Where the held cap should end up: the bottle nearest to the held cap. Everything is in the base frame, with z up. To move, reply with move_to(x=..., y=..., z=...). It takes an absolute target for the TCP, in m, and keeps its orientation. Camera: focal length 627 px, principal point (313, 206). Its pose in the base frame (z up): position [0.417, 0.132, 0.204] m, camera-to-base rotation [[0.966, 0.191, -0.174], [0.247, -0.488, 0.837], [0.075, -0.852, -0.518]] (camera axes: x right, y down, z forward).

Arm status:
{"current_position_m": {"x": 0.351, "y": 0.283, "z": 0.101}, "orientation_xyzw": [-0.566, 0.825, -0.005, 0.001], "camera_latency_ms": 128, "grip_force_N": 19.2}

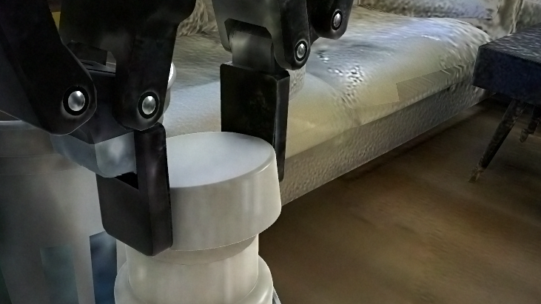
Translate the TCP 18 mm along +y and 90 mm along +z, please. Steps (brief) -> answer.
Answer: Now at {"x": 0.351, "y": 0.283, "z": 0.101}
Move by {"x": 0.000, "y": 0.018, "z": 0.090}
x: 0.351 + 0.000 = 0.351
y: 0.283 + 0.018 = 0.301
z: 0.101 + 0.090 = 0.191
So: move_to(x=0.351, y=0.301, z=0.191)
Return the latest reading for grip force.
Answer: 19.2 N
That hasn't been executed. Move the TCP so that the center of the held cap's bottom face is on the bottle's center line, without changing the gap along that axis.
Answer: move_to(x=0.346, y=0.285, z=0.101)
